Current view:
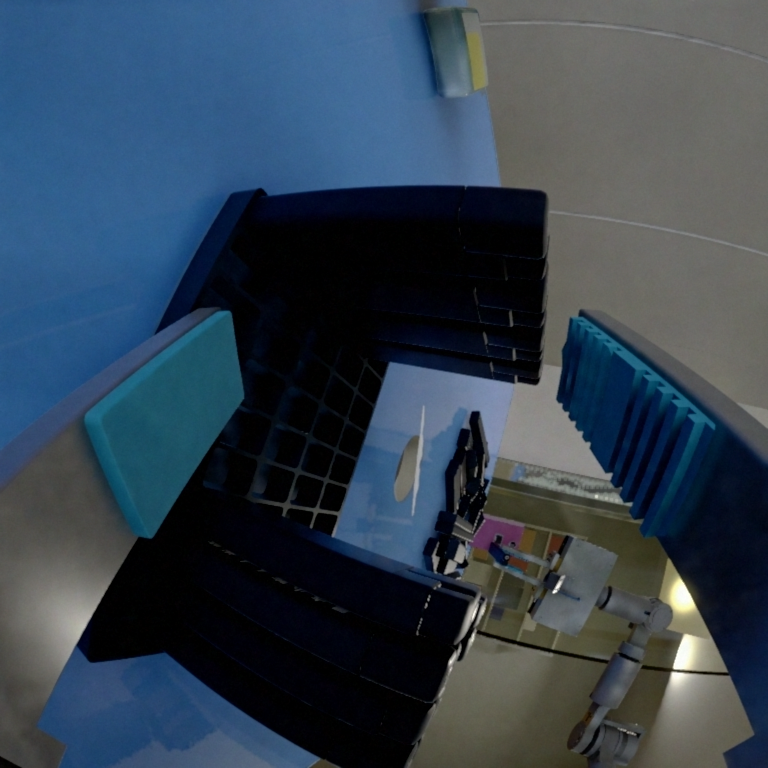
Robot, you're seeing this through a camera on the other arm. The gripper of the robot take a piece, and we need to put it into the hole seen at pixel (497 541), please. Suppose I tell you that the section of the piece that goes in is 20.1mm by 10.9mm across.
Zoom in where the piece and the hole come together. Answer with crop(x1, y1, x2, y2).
crop(420, 500, 520, 600)
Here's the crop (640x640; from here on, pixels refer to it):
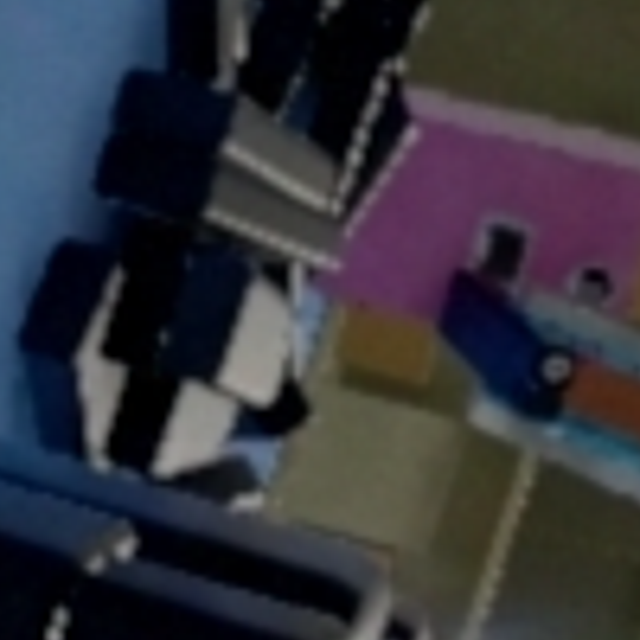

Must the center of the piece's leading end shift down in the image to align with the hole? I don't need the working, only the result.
no

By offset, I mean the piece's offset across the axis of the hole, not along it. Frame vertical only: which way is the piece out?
Toward the bottom

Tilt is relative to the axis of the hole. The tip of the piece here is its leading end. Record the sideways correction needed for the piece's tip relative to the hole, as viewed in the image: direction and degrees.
Right, 22°

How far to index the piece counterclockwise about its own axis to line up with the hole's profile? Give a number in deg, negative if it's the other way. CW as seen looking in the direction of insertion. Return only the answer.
1

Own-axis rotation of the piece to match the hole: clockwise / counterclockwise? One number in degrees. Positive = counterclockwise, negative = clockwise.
1

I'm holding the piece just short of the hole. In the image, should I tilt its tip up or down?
Down

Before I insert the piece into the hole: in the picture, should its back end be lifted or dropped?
Lifted

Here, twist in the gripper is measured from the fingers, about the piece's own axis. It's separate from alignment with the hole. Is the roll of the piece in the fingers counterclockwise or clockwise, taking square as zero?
counterclockwise
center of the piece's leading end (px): (461, 303)
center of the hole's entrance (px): (498, 263)
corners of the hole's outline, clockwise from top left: (486, 220), (530, 231), (509, 306), (465, 295)
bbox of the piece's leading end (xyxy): [432, 264, 491, 342]
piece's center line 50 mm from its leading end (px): (516, 354)
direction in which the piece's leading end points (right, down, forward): [-0.01, 0.14, 0.99]

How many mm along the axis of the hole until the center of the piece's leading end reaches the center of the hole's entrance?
Unclear from nearly end-on: probably 0 to 64 mm. A side view would help.
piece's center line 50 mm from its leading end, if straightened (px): (437, 346)
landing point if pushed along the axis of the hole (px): (463, 299)
